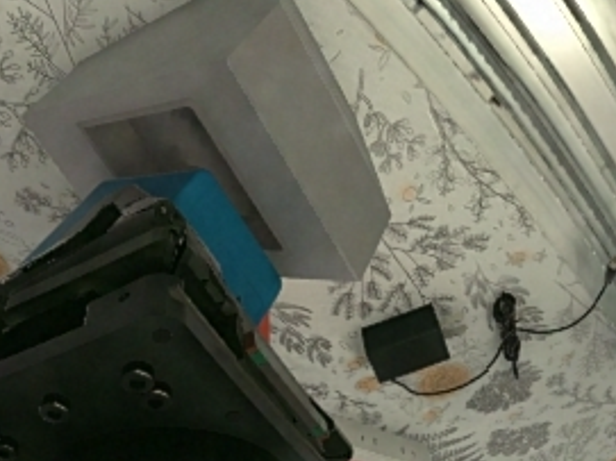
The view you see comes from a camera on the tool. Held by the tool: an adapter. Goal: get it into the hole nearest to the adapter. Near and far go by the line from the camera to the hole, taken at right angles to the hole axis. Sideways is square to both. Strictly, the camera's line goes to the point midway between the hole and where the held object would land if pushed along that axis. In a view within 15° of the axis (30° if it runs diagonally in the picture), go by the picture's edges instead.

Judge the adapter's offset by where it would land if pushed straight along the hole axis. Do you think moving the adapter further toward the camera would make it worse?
No
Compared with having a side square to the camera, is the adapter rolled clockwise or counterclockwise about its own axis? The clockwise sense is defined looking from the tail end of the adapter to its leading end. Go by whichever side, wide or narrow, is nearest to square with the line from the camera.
Clockwise
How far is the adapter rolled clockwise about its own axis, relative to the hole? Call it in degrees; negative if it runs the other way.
-1
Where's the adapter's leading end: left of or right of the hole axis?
Right
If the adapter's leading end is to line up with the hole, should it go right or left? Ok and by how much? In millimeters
Left, 14.1 mm
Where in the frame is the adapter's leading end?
x=193, y=228
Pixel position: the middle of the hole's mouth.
x=178, y=187
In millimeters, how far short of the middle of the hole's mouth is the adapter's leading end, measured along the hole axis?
1.4 mm
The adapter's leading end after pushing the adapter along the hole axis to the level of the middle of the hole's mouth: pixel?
x=195, y=225
